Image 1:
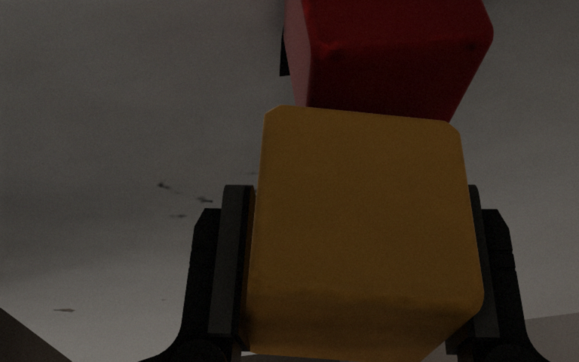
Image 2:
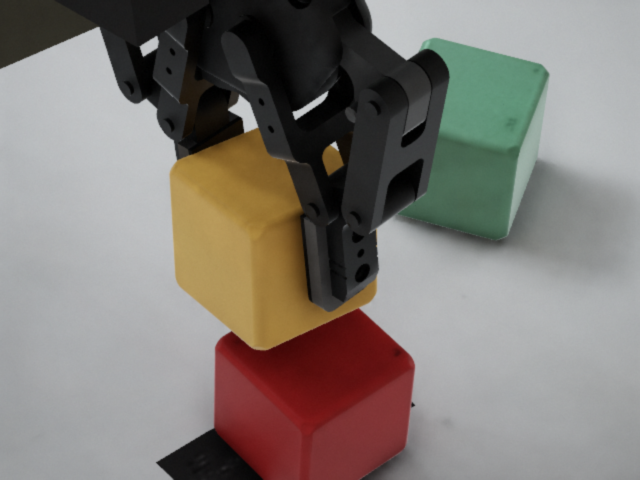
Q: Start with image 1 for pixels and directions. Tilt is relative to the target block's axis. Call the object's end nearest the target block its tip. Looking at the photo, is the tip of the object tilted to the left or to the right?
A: To the right.

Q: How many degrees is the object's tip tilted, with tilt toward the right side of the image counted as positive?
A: 9°

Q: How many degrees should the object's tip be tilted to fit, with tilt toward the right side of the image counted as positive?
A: -9°

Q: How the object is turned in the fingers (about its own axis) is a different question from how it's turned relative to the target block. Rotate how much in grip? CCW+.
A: +8°

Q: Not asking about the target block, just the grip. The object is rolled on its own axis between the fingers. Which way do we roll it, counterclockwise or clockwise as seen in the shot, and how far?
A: Counterclockwise, 8°

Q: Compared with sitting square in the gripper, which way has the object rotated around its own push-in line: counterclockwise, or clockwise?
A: It has rotated clockwise, by 8 degrees.

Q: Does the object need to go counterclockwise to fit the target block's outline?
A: Yes

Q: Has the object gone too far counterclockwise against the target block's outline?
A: No

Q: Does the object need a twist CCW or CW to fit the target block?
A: It needs a 4° twist CCW.

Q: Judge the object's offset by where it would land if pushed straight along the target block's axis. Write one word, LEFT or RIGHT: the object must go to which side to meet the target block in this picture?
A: RIGHT

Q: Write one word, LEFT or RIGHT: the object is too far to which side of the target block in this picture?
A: LEFT

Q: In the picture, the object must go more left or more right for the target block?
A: More right

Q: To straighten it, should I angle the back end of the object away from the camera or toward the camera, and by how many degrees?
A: Away from the camera, 9 degrees
